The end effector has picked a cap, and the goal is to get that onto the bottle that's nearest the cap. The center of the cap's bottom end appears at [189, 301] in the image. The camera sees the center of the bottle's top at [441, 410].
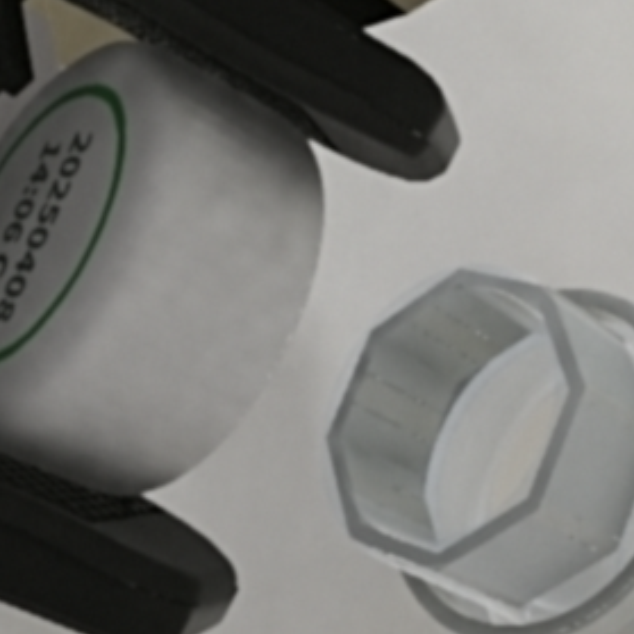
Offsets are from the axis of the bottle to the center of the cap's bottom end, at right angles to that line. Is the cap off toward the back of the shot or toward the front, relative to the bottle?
Toward the back

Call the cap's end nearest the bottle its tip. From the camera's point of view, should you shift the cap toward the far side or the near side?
The near side

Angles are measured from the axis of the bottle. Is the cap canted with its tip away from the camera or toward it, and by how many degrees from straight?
Tip toward the camera, 8.7°
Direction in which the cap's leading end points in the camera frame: [0.72, 0.41, 0.55]
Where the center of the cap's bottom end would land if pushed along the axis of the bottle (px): [353, 388]
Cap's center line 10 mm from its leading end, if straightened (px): [91, 249]
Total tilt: 8.8 degrees
